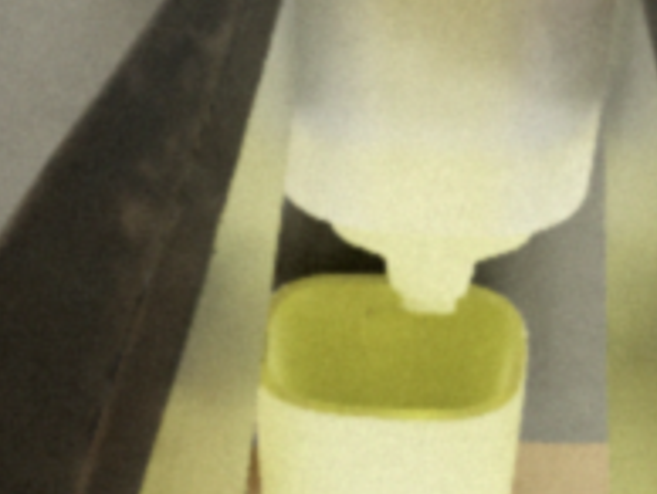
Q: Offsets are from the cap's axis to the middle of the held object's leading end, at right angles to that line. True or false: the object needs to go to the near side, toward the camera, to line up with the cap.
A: True
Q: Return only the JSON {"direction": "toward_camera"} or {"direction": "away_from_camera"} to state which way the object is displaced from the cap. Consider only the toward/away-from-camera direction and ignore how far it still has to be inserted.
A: {"direction": "away_from_camera"}
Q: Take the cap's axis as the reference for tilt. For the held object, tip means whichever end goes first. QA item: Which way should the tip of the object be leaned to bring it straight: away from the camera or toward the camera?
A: The tip should be leaned 8° toward the camera.
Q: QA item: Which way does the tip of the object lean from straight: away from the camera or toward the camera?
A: The tip leans 8° away from the camera.
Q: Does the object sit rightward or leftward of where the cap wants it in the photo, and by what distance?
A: Rightward, 3.2 mm
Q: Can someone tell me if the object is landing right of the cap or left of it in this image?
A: It's landing right of it.
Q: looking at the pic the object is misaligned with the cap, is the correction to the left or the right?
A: to the left
